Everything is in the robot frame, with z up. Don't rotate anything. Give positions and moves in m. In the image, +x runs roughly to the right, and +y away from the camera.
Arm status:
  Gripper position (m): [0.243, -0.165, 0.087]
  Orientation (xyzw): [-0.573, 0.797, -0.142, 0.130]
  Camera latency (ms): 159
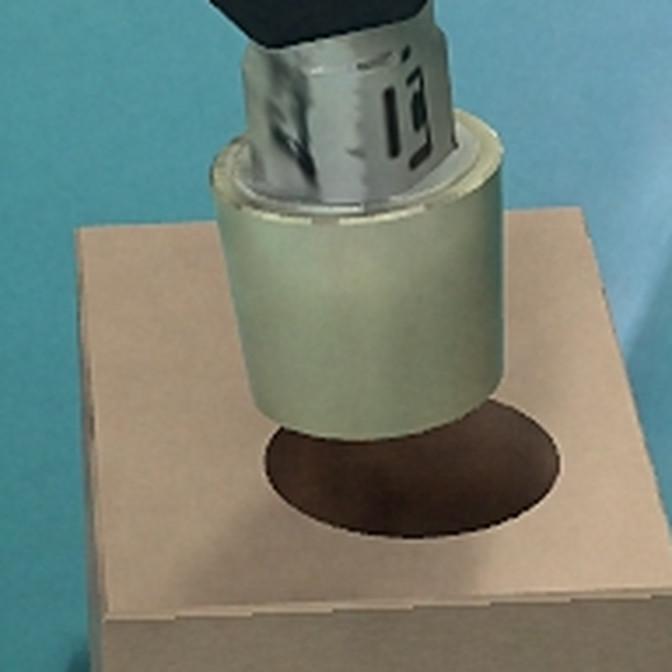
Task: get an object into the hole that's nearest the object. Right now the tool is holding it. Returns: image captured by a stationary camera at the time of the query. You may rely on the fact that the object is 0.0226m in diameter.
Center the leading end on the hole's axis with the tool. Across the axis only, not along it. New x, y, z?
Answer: [0.246, -0.160, 0.087]
